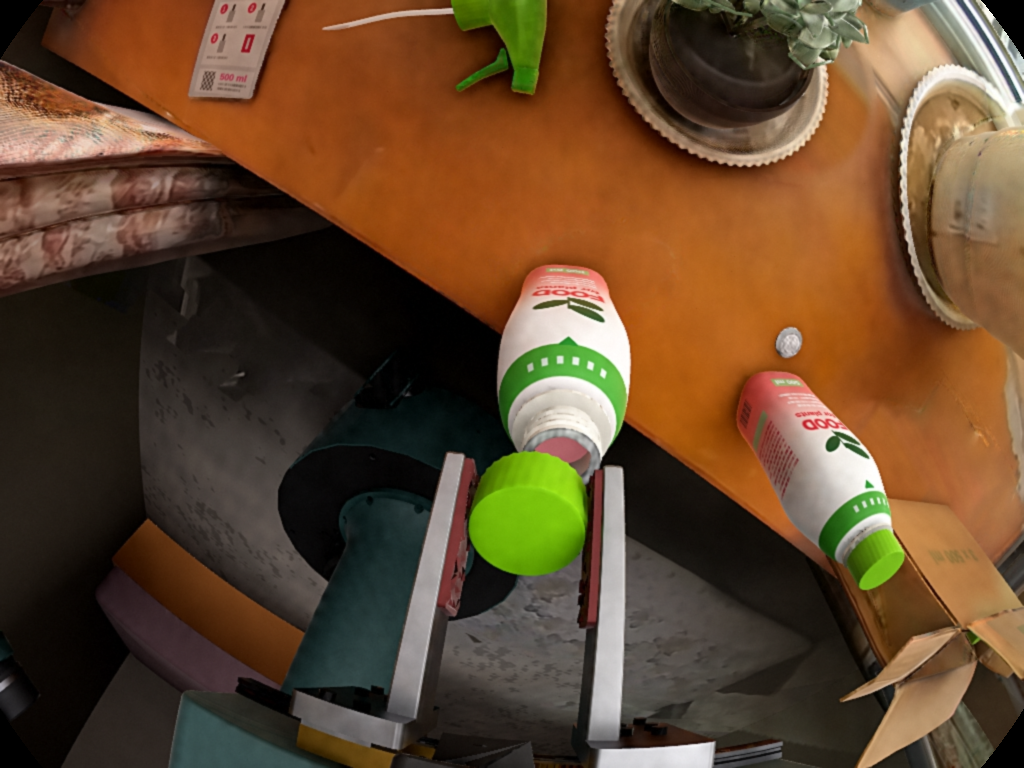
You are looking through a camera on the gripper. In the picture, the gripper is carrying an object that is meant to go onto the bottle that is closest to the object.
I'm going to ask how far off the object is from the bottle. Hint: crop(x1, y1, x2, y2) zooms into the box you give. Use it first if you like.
crop(420, 410, 620, 610)
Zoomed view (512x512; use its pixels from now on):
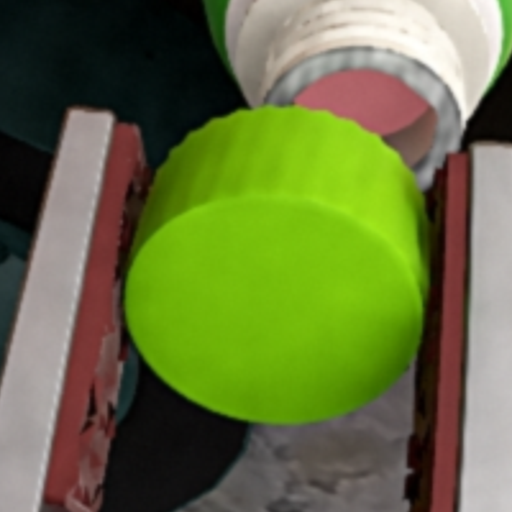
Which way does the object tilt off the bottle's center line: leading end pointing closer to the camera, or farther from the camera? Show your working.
Leading end at [286, 229]
10 mm back along its center line: [277, 283]
If it were straight, that would be at [278, 292]
The difference has a component of 9.0 px closer to the camera
At about 6.66 px/mm, that's 9.0 / 6.66 = 1.4 mm
Its rear end leans asin(1.4 / 10) = 8° that way, so its leading end points farther from the camera
Answer: Farther
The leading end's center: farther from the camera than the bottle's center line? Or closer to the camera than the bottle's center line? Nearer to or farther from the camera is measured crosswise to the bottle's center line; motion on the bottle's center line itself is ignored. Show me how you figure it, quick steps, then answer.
Leading end at [286, 229], bottle at [360, 132]
Gap along the axis ≈ 17.2 mm
Pushed straight on, it lands at [297, 136]
Its miss has a component of 8.7 px farther from the camera
Scale that way ≈ 6.43 px/mm
Offset = 8.7 / 6.43 = 1.4 mm
Answer: Farther
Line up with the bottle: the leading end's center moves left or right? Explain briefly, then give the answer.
Leading end at [286, 229], bottle at [360, 132]
Gap along the axis ≈ 17.2 mm
Pushed straight on, it lands at [297, 136]
Its miss has a component of 62.3 px left
Scale that way ≈ 8.1 px/mm
Offset = 62.3 / 8.1 = 7.7 mm
Answer: Right
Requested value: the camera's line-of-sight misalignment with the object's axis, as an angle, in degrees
35
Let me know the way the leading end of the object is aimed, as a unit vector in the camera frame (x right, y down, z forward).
[0.13, -0.32, 0.94]
